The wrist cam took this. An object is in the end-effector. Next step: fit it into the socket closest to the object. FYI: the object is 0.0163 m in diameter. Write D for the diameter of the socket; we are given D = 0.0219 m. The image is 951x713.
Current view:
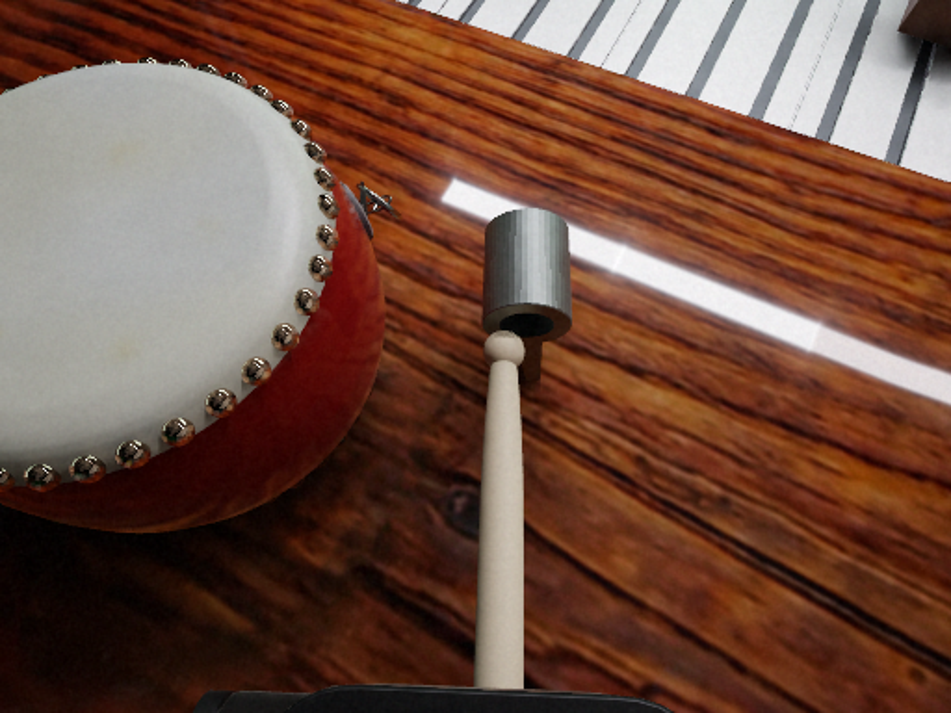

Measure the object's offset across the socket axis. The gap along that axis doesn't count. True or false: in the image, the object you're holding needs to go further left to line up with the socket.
False
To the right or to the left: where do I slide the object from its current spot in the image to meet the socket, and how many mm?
To the right, 9 mm
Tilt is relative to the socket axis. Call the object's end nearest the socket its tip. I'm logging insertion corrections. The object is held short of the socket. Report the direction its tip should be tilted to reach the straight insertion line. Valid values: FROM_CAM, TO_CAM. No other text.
TO_CAM
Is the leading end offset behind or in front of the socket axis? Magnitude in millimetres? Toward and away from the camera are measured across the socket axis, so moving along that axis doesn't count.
behind, 2 mm
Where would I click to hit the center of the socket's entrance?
(526, 325)
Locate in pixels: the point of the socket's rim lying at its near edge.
(527, 312)
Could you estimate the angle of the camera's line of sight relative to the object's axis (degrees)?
60°
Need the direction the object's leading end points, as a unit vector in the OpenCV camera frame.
[0.04, -0.88, 0.47]
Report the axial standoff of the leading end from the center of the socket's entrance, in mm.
2 mm
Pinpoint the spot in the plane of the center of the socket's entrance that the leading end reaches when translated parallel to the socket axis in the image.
(504, 327)
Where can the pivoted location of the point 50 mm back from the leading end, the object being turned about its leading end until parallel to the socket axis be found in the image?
(501, 457)
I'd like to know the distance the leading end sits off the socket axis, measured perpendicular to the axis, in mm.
9 mm
